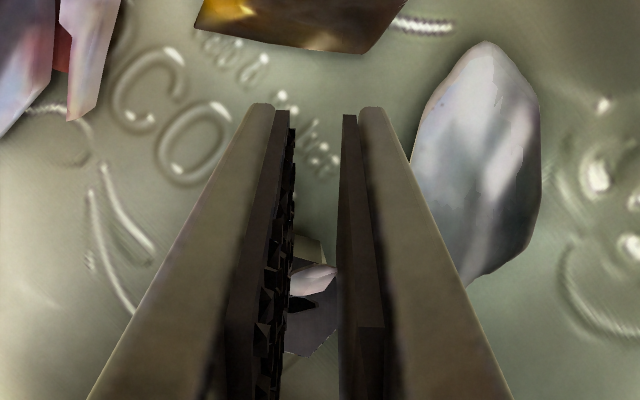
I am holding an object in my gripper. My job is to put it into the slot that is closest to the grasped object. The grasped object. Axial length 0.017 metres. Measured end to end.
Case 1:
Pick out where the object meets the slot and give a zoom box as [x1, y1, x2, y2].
[260, 240, 360, 340]
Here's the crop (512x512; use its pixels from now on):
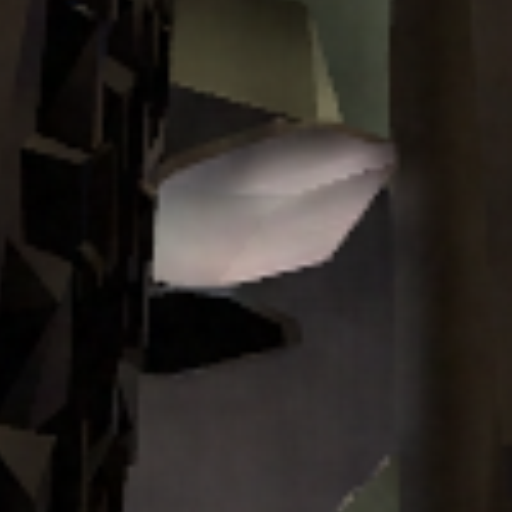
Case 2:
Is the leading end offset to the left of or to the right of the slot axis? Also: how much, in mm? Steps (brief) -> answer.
Leading end at [216, 261], slot at [178, 329]
Gap along the axis ≈ 0.7 mm
Pushed straight in, it lands at [216, 261]
Its miss has a component of 36.8 px right
Scale that way ≈ 29.7 px/mm
Offset = 36.8 / 29.7 = 1.2 mm
So: 1.2 mm right
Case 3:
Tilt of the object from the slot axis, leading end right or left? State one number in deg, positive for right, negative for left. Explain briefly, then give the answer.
Leading end at [216, 261]
10 mm back along its center line: [259, 198]
If it were straight, that would be at [228, 249]
The difference has a component of 30.6 px right
At about 32.96 px/mm, that's 30.6 / 32.96 = 0.9 mm
Its tail end leans asin(0.9 / 10) = 5° that way, so its leading end points left
So: -5
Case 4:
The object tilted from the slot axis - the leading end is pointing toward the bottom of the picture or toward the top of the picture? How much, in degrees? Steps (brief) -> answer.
Leading end at [216, 261]
10 mm back along its center line: [259, 198]
If it were straight, that would be at [228, 249]
The difference has a component of 52.0 px toward the top of the picture
At about 33.29 px/mm, that's 52.0 / 33.29 = 1.6 mm
Its tail end leans asin(1.6 / 10) = 9° that way, so its leading end points toward the bottom of the picture
So: 9° down
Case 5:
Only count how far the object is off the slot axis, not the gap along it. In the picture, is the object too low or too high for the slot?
It's too high in the picture.
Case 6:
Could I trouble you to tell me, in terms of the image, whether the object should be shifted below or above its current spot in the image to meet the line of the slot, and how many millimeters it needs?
Below, 2.3 mm
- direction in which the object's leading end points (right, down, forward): [-0.16, 0.34, 0.93]
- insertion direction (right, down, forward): [-0.07, 0.19, 0.98]
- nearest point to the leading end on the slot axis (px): [179, 329]
